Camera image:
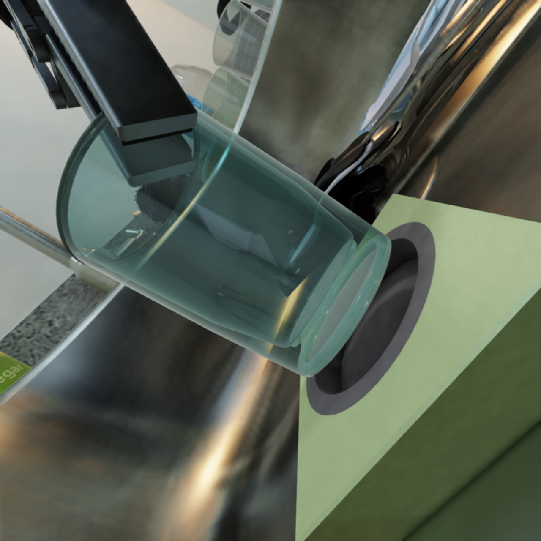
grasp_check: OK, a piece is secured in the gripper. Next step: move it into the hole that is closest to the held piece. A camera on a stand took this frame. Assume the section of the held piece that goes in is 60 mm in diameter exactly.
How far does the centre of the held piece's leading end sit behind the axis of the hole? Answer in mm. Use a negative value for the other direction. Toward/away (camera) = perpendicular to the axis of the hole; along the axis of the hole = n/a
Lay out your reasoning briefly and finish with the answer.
Leading end at [346, 307], hole at [357, 312]
Gap along the axis ≈ 4.6 mm
Pushed straight in, it lands at [357, 313]
Its miss has a component of 0.1 px away from the viewer
Scale that way ≈ 1.0 px/mm
Offset = 0.1 / 1.0 = 0.1 mm
Answer: 0.1
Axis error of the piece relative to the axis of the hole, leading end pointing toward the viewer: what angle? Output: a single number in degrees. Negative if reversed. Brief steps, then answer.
If it were straight, the piece would be seen about 72° from end-on
It's seen about 79° from end-on
Its tail end leans 79 - 72 = 7° away from the viewer, so its leading end points toward the viewer
Answer: 7
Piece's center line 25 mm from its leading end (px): [287, 273]
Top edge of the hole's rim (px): [398, 238]
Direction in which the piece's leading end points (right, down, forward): [0.86, 0.51, -0.08]
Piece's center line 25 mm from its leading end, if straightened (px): [287, 275]
